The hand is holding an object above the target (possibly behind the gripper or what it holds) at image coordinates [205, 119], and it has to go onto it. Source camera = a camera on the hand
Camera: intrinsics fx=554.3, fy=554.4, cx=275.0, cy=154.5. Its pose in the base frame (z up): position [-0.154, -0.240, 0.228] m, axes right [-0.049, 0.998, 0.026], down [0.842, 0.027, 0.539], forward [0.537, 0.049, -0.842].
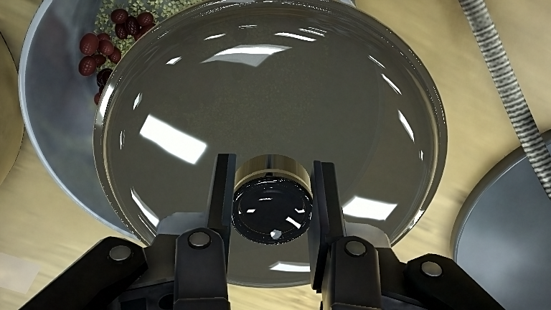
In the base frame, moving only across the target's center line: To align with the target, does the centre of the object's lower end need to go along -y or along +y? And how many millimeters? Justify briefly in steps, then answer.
Move right ≈ -23.5 mm, along [0.04, 1.00, 0.00]
Move farther from the camera ≈ -12.5 mm, along [1.00, -0.04, 0.00]
y: -23.5 × 1.0 + -12.5 × -0.04 = -23.0 mm
Answer: 23.0 mm -y
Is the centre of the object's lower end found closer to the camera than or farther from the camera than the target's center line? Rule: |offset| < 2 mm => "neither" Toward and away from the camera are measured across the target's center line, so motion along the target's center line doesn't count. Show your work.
Leading end at (271, 161), target at (205, 119)
Gap along the axis ≈ 4.6 mm
Pushed straight on, it lands at (270, 154)
Its miss has a component of 30.6 px farther from the camera
Scale that way ≈ 2.45 px/mm
Offset = 30.6 / 2.45 = 12.5 mm
Answer: farther
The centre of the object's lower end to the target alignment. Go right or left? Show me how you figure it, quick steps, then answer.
Leading end at (271, 161), target at (205, 119)
Gap along the axis ≈ 4.6 mm
Pushed straight on, it lands at (270, 154)
Its miss has a component of 67.3 px right
Scale that way ≈ 2.86 px/mm
Offset = 67.3 / 2.86 = 23.5 mm
Answer: left
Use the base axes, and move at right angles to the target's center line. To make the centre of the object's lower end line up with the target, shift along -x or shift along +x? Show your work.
Move right ≈ -23.5 mm, along [0.04, 1.00, 0.00]
Move farther from the camera ≈ -12.5 mm, along [1.00, -0.04, 0.00]
x: -23.5 × 0.04 + -12.5 × 1.0 = -13.4 mm
Answer: -x
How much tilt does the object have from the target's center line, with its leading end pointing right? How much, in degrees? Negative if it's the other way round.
1
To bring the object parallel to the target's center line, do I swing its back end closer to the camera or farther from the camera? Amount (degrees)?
1 degree closer
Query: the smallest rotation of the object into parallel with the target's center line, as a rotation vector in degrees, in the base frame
[-1, -1, 0]
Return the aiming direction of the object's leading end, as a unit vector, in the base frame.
[-0.02, 0.01, -1.00]
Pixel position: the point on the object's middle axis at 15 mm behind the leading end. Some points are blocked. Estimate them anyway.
(271, 187)
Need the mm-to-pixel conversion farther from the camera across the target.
2.6
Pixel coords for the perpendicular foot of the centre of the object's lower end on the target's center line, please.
(204, 126)
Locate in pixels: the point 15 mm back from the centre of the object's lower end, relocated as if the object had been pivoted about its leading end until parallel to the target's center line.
(272, 186)
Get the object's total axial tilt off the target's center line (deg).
1
